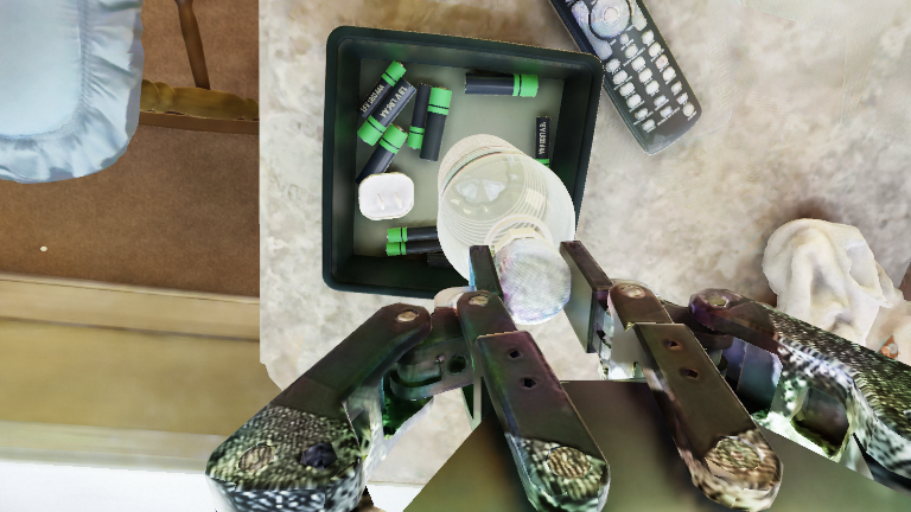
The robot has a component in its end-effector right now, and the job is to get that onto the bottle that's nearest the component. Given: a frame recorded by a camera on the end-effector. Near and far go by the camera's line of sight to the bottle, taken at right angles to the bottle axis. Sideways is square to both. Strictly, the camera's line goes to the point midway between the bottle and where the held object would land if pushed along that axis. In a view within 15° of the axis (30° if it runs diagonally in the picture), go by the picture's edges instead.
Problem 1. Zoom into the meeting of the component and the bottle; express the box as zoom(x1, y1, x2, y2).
zoom(450, 190, 600, 340)
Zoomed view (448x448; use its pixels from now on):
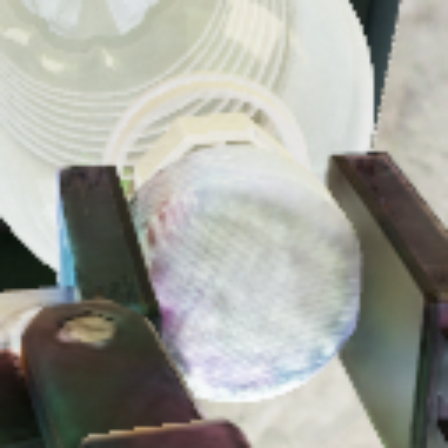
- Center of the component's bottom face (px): (226, 258)
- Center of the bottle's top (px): (223, 208)
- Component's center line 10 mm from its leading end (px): (244, 293)
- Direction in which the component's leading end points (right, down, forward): [-0.06, -0.33, 0.94]
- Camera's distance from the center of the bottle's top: 18.4 cm
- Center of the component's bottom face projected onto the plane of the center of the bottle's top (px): (198, 201)
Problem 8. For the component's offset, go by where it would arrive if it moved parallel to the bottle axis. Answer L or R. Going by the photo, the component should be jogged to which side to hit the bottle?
R
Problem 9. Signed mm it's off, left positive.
2 mm
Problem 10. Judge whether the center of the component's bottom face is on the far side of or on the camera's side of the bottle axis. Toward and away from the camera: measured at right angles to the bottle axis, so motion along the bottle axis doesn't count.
Camera's side
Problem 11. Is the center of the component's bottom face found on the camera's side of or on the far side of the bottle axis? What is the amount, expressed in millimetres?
Camera's side, 2 mm
